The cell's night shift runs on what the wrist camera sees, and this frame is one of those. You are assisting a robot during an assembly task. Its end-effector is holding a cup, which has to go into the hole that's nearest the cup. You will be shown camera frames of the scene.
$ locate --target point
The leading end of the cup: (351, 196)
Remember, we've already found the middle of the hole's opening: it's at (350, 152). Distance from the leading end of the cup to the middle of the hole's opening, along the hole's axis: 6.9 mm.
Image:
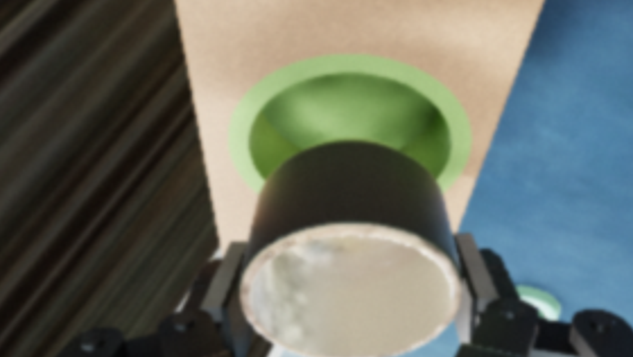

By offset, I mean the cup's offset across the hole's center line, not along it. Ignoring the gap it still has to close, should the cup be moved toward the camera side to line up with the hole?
Yes

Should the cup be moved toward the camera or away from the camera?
toward the camera

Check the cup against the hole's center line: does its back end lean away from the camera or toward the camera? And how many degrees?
Toward, 8 degrees
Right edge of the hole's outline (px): (450, 152)
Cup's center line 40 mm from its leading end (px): (351, 299)
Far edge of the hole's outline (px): (351, 212)
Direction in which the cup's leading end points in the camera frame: [-0.03, -0.70, 0.71]
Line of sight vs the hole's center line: 47 degrees
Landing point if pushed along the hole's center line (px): (351, 180)
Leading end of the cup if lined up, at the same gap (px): (350, 169)
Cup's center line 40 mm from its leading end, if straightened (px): (351, 311)
